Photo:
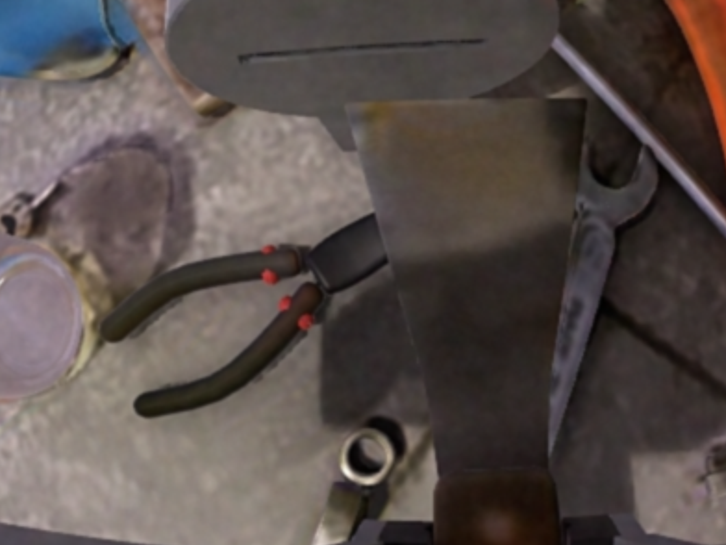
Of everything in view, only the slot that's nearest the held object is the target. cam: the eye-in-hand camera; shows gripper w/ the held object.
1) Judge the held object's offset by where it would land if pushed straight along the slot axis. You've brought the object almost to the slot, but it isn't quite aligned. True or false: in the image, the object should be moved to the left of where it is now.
True

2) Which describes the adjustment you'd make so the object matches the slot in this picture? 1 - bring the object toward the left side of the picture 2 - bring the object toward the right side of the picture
1

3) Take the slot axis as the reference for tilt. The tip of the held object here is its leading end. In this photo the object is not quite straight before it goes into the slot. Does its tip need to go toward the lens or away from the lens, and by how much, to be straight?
Toward the lens, 16°

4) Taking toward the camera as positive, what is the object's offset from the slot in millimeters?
1.8 mm

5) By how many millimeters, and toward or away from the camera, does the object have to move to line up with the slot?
1.8 mm away from the camera.

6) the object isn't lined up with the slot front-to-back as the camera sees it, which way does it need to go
back, away from the camera

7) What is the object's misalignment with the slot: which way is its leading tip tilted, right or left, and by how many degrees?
Right, 2 degrees

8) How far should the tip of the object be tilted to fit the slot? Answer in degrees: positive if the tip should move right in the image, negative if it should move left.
-2°

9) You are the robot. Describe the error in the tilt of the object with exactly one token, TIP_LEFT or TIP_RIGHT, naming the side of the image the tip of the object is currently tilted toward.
TIP_RIGHT

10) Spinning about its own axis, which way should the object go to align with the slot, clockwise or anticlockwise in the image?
It should go clockwise.
